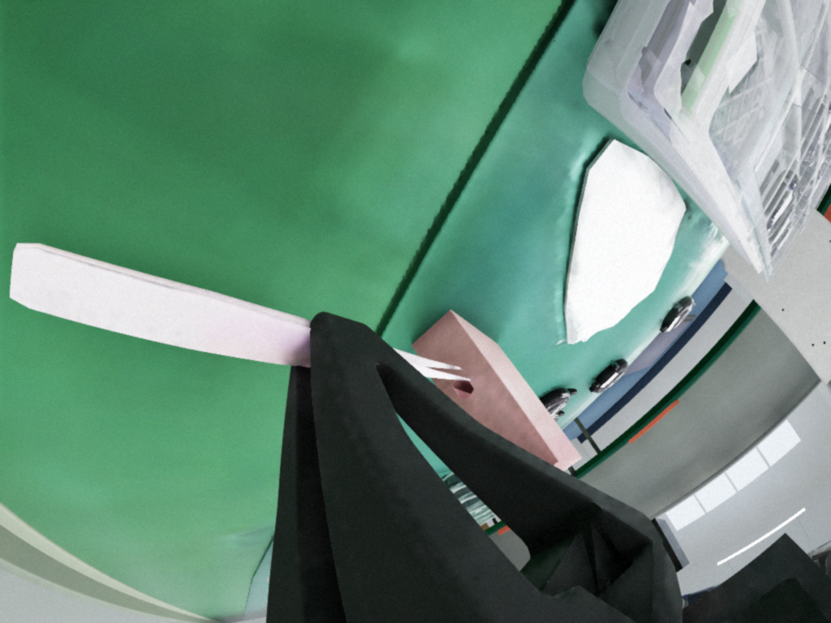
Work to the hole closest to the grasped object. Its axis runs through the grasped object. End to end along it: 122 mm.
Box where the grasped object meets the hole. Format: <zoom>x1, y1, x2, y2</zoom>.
<zoom>410, 330, 510, 430</zoom>
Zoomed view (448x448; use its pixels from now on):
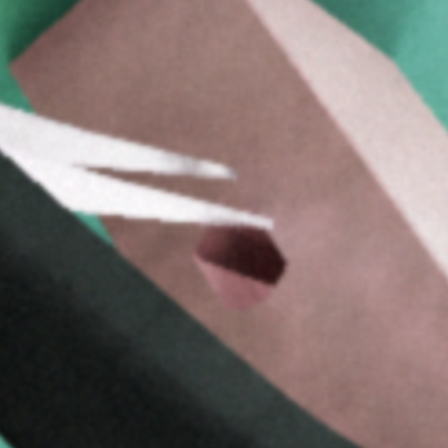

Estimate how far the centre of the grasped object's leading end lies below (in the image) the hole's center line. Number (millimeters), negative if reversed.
-5

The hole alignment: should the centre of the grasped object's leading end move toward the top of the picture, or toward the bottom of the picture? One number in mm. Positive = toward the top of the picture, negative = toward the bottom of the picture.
-5

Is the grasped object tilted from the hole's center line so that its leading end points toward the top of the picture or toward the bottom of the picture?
Up
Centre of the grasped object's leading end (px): (250, 198)
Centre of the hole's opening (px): (239, 260)
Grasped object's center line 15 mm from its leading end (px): (145, 181)
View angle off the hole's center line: 28°
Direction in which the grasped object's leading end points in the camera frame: [0.59, 0.22, 0.78]
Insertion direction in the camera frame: [0.55, 0.34, 0.76]
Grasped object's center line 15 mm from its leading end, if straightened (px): (155, 154)
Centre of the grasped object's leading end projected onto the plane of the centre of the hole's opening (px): (256, 201)
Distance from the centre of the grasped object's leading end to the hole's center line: 5 mm
